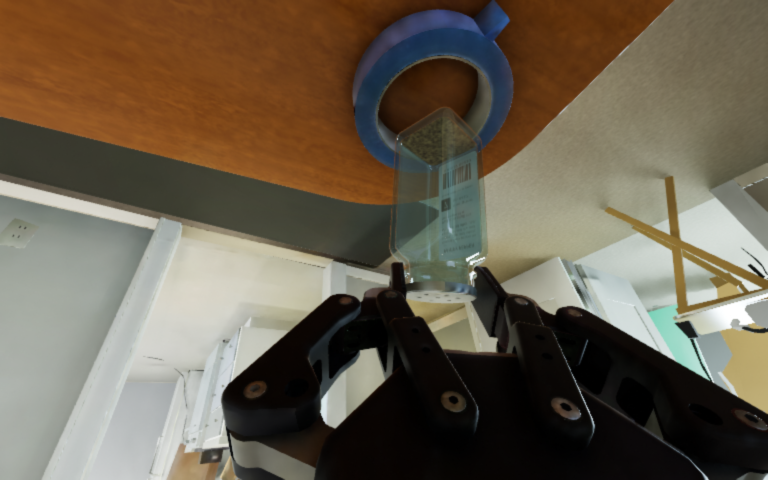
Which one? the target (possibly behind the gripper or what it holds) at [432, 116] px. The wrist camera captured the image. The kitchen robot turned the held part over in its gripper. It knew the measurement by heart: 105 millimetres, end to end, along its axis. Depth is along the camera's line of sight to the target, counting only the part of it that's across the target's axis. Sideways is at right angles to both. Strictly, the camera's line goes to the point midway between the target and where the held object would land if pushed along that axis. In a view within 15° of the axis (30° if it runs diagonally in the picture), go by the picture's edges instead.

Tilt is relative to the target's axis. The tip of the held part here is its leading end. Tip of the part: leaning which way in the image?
Right
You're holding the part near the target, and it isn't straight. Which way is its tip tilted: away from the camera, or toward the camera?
toward
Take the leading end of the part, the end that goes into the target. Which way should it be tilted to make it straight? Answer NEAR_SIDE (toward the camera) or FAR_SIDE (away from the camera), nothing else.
FAR_SIDE
